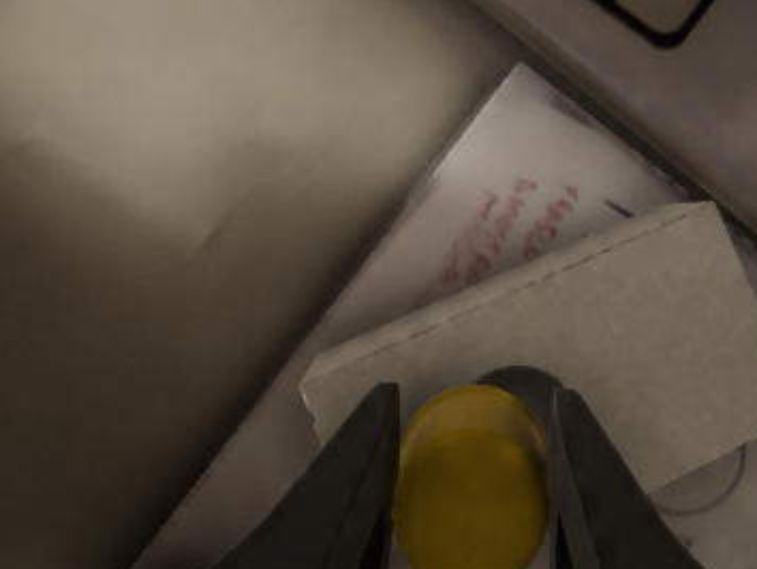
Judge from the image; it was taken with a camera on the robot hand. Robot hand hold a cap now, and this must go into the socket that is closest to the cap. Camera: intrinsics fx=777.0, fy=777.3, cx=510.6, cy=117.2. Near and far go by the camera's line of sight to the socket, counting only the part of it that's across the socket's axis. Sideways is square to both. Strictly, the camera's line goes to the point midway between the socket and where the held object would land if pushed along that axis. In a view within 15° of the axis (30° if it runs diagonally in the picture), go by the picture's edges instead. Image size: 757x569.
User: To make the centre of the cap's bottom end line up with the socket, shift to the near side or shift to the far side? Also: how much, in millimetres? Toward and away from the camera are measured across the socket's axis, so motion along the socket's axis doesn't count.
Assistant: Far side, 3.8 mm

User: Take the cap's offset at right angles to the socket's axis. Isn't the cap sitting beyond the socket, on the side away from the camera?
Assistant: No

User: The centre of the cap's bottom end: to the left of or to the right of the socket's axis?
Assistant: Left

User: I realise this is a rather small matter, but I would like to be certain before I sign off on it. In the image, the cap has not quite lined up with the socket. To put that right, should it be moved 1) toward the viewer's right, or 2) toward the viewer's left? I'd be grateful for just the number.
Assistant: 1

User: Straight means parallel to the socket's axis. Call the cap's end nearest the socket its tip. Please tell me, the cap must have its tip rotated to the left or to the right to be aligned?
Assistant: To the left.

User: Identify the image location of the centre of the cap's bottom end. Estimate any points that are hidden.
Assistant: (474, 462)

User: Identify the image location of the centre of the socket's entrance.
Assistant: (516, 439)

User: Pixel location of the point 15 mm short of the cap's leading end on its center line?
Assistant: (471, 500)

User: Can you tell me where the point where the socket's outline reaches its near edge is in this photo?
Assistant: (488, 372)

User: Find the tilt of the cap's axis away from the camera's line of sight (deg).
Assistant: 17°

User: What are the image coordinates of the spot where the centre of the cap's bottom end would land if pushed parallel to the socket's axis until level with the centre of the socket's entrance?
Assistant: (466, 436)

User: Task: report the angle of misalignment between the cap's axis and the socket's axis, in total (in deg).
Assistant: 7°
